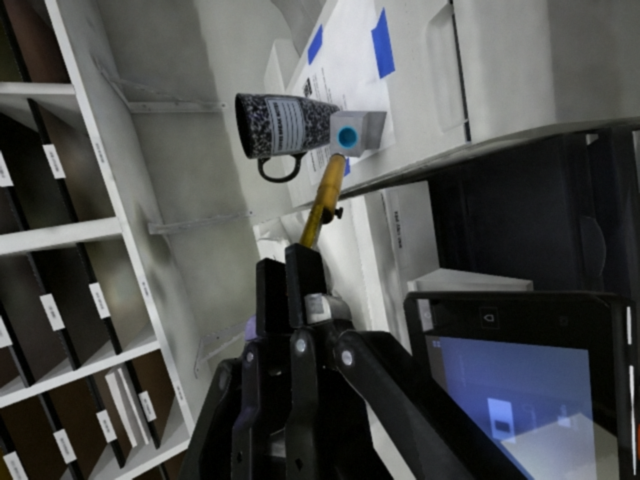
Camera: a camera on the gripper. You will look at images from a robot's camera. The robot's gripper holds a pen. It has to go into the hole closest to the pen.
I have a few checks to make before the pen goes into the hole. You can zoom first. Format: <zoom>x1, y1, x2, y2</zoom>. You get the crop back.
<zoom>290, 100, 390, 200</zoom>
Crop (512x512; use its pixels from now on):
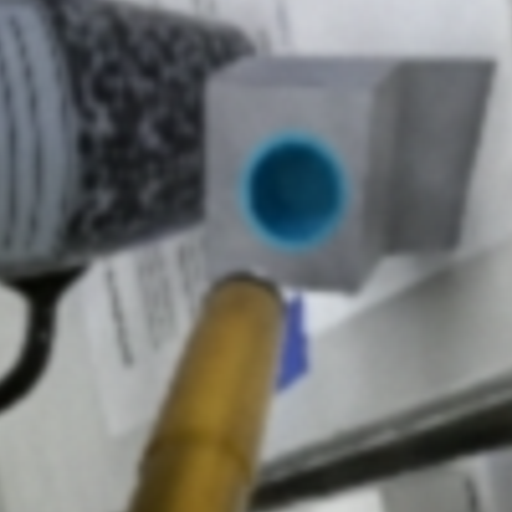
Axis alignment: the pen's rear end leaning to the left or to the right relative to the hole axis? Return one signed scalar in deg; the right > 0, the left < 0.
11
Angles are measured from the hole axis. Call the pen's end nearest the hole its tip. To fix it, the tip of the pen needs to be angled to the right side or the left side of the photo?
It needs to be angled to the right side.
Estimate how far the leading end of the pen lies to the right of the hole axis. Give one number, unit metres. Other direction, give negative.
-0.001
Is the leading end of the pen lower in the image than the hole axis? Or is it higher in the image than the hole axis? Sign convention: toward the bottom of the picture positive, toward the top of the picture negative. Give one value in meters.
0.012
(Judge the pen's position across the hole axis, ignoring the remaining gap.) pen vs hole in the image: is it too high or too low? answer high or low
low
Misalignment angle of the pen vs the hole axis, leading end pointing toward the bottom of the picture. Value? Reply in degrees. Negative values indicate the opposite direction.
-1
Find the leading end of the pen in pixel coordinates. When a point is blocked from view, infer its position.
x=255, y=281
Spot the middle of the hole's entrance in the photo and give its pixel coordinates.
x=293, y=193
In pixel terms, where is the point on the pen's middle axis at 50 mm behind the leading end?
x=226, y=377
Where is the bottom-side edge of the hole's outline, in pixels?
x=289, y=240
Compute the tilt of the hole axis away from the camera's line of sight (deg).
21 degrees
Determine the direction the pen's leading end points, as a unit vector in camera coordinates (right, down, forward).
[0.18, -0.66, 0.73]
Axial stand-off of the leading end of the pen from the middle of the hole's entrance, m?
Unclear from this far: probably 0.019 to 0.049 m. A closer look would help.
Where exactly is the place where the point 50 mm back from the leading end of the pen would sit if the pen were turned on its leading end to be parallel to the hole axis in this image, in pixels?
x=180, y=366
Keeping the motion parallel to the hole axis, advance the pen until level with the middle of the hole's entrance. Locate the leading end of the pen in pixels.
x=287, y=244
